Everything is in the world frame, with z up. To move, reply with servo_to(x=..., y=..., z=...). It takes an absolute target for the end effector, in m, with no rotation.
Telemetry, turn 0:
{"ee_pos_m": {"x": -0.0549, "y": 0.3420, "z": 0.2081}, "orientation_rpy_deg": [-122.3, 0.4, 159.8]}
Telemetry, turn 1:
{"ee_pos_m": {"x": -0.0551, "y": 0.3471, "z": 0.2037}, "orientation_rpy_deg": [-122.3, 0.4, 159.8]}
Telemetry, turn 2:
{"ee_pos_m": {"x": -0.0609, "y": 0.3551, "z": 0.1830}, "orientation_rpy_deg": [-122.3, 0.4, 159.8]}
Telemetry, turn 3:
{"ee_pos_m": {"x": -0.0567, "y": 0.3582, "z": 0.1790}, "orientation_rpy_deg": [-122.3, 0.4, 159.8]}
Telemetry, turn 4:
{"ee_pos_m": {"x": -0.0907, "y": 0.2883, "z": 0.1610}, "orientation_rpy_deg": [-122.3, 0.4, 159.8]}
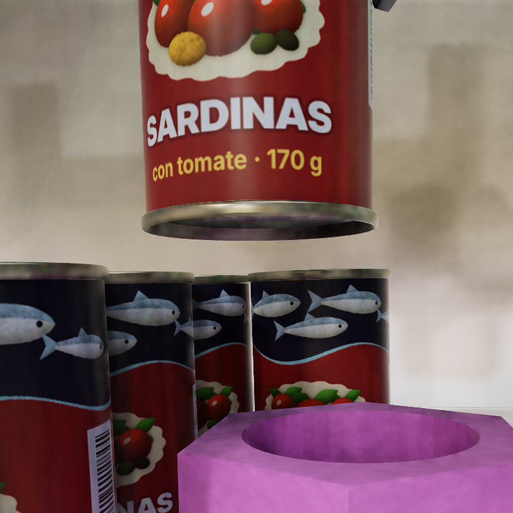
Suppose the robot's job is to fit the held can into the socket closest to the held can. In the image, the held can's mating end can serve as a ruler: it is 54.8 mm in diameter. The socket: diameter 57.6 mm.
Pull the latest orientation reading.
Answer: [-122.3, 0.4, 159.8]
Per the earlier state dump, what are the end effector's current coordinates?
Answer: {"x": -0.0907, "y": 0.2883, "z": 0.1610}
